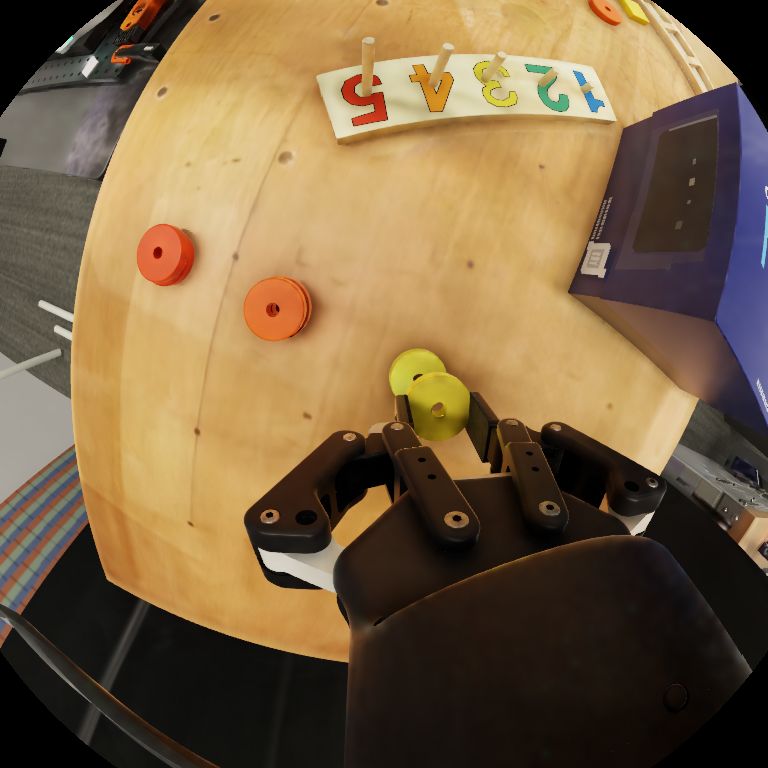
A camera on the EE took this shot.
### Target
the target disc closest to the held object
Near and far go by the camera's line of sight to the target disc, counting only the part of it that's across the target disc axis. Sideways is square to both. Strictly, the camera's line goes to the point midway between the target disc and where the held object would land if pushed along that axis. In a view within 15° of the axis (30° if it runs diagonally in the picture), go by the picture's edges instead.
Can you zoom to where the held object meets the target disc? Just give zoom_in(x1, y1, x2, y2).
zoom_in(350, 300, 510, 460)
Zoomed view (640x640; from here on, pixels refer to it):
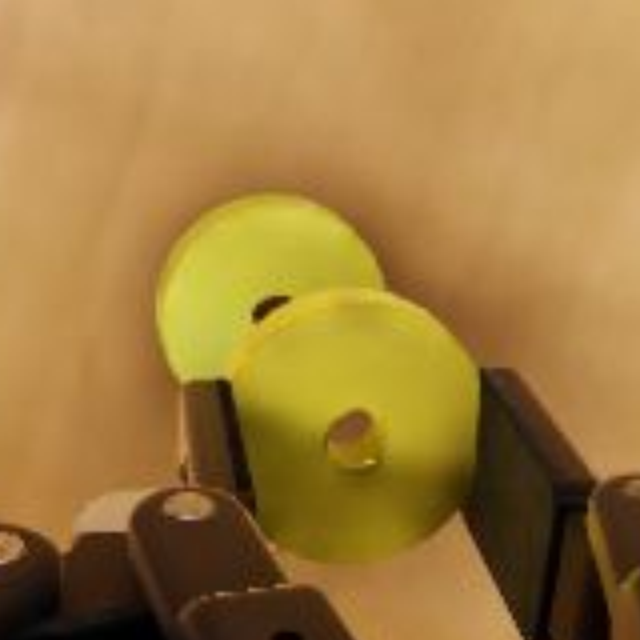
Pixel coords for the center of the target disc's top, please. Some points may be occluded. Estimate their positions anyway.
[276, 319]
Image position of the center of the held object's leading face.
[344, 417]
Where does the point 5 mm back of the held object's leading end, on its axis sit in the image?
[350, 428]
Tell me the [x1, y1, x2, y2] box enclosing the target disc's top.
[162, 206, 388, 427]
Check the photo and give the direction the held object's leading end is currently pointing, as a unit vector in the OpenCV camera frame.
[-0.01, -0.24, 0.97]
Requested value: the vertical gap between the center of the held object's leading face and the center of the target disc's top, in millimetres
26.4 mm
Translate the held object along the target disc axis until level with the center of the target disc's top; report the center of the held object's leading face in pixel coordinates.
[307, 354]
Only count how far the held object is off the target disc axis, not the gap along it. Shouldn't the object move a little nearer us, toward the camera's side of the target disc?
Yes
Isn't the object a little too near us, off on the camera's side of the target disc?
No
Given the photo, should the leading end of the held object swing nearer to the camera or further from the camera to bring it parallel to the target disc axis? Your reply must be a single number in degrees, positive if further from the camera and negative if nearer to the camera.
-5.3
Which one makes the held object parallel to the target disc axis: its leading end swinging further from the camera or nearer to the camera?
Nearer
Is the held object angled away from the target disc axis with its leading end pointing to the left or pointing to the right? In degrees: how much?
Right, 0.5°
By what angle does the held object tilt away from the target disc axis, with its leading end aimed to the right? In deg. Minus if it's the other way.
0.5
